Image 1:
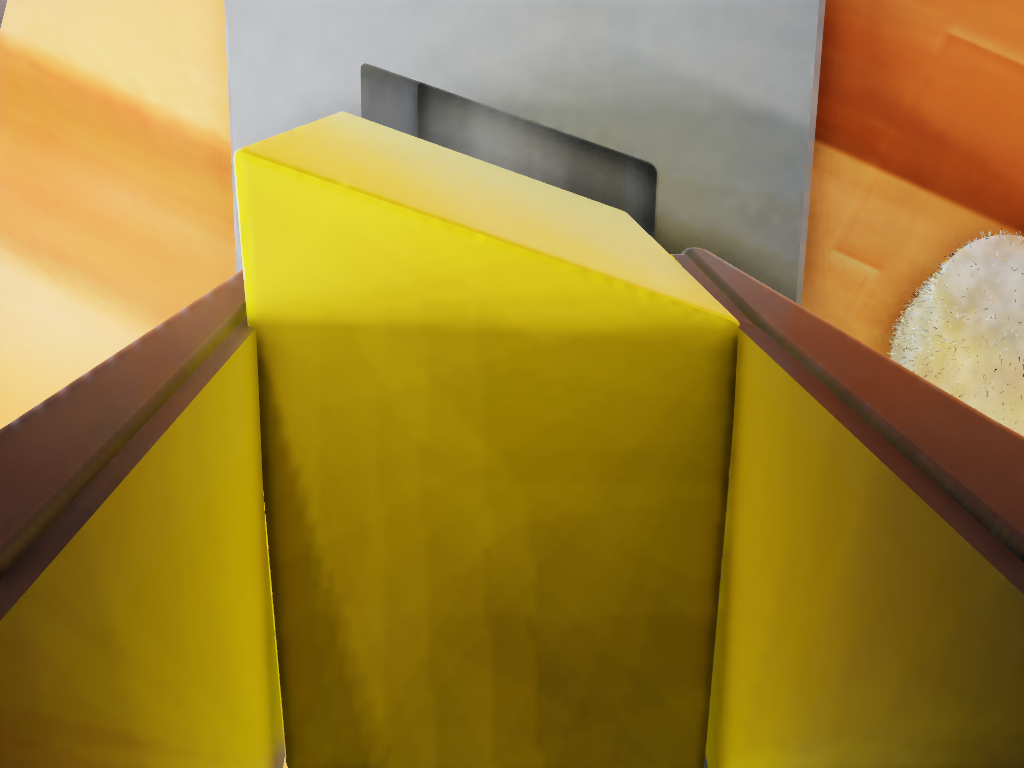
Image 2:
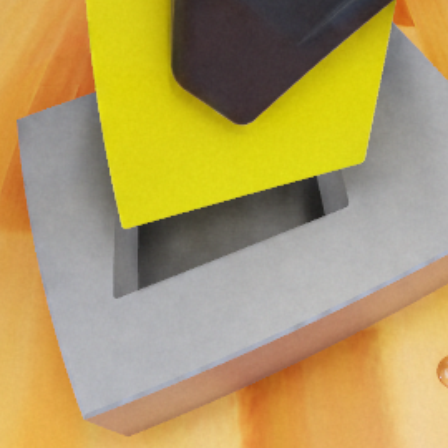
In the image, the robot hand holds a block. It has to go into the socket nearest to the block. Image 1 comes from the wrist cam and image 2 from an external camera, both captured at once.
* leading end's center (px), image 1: [487, 362]
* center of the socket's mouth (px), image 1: [502, 319]
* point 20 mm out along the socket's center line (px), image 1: [449, 351]
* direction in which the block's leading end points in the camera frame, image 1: [-0.04, -0.32, 0.95]
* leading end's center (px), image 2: [247, 138]
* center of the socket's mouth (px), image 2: [228, 168]
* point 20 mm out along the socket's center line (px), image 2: [226, 85]
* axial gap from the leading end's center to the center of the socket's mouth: 6.5 mm
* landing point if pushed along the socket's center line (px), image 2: [246, 162]
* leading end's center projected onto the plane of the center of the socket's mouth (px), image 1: [502, 351]
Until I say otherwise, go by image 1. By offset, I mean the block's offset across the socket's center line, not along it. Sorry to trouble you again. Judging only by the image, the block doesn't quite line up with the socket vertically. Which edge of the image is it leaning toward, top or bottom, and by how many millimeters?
Bottom, 3.5 mm
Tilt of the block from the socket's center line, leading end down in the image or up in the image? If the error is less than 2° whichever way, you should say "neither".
up
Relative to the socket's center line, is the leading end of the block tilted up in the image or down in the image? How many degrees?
7° up
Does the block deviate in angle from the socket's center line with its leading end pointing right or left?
left
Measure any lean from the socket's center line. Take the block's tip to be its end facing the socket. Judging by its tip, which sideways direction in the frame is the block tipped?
Left
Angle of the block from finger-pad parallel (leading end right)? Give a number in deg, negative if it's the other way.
0
